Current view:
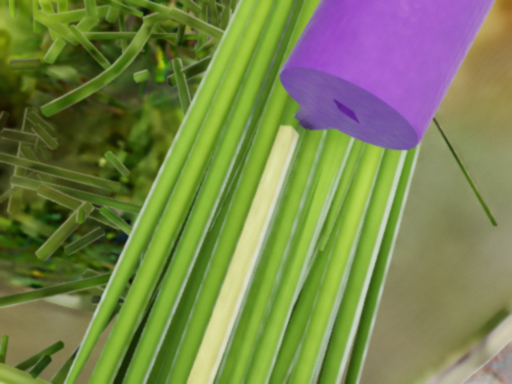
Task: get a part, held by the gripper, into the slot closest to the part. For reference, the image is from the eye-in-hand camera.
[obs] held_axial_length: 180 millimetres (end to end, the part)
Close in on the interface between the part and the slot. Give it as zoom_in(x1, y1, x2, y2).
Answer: zoom_in(190, 30, 460, 300)
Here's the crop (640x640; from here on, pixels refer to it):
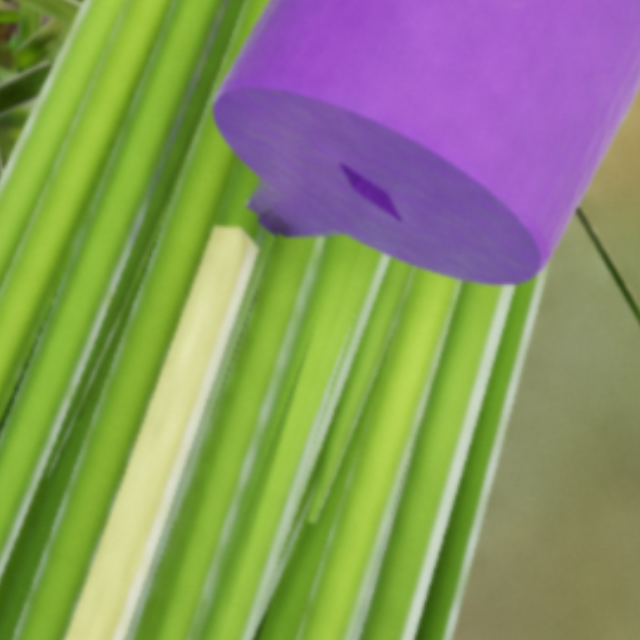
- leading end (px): (240, 227)
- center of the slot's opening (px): (371, 192)
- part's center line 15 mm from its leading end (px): (166, 421)
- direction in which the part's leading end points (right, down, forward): [0.36, -0.92, 0.13]
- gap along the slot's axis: 5.1 mm
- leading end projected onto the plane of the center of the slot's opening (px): (274, 166)
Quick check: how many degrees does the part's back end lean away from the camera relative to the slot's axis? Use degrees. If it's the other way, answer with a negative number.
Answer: -1.6
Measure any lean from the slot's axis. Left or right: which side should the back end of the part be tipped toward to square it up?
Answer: Left
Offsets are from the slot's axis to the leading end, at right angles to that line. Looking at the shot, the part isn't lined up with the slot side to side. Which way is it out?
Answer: Left
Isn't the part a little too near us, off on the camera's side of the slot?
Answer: No
